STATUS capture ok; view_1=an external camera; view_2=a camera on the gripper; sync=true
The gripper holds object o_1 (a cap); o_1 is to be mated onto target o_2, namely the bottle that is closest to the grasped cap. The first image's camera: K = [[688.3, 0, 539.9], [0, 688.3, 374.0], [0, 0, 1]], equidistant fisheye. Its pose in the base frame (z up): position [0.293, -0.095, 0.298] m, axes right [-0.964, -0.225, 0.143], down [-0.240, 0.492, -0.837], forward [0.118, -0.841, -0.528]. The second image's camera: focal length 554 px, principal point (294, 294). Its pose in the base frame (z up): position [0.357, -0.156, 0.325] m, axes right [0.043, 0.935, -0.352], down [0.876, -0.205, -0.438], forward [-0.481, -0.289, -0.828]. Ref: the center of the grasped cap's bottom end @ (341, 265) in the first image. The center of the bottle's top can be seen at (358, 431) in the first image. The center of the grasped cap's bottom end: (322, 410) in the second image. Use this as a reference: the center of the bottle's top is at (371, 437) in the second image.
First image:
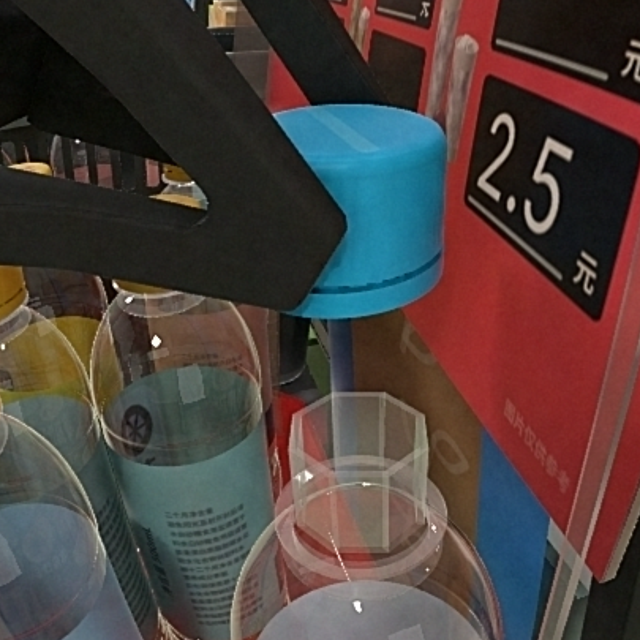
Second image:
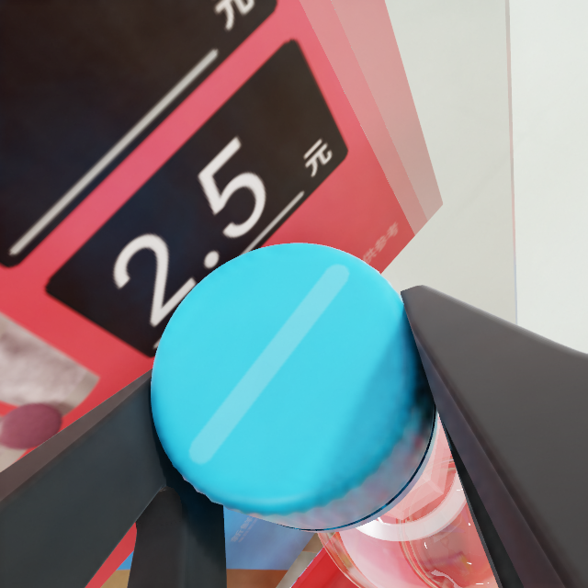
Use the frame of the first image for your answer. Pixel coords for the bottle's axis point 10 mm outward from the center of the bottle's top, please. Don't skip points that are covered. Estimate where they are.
(358, 380)
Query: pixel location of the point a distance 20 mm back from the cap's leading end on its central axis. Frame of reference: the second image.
(273, 361)
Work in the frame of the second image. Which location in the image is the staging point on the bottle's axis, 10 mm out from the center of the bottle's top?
(357, 423)
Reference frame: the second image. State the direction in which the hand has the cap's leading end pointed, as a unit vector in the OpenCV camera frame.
[0.29, 0.43, 0.85]
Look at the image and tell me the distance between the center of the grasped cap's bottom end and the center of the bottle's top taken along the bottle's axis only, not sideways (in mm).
29.1 mm
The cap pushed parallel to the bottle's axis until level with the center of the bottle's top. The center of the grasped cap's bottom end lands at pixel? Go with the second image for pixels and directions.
(373, 454)
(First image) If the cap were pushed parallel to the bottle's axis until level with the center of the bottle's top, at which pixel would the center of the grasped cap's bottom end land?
(342, 426)
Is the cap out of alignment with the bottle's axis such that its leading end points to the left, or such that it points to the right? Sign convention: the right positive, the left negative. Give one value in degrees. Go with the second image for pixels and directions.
-4
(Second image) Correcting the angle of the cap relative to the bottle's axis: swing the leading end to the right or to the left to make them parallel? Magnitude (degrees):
Right, 4 degrees
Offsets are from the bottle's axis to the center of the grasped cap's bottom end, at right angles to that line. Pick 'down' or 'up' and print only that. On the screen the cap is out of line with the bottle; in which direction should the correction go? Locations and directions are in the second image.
up
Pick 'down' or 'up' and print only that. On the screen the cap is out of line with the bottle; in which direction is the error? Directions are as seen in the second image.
down
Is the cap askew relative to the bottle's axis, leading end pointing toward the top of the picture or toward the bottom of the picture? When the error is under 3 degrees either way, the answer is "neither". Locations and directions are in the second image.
neither
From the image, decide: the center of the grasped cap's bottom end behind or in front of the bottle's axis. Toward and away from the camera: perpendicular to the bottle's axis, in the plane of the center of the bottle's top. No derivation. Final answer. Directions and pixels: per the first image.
Behind
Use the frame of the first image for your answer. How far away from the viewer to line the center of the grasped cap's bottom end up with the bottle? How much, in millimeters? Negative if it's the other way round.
-1.4
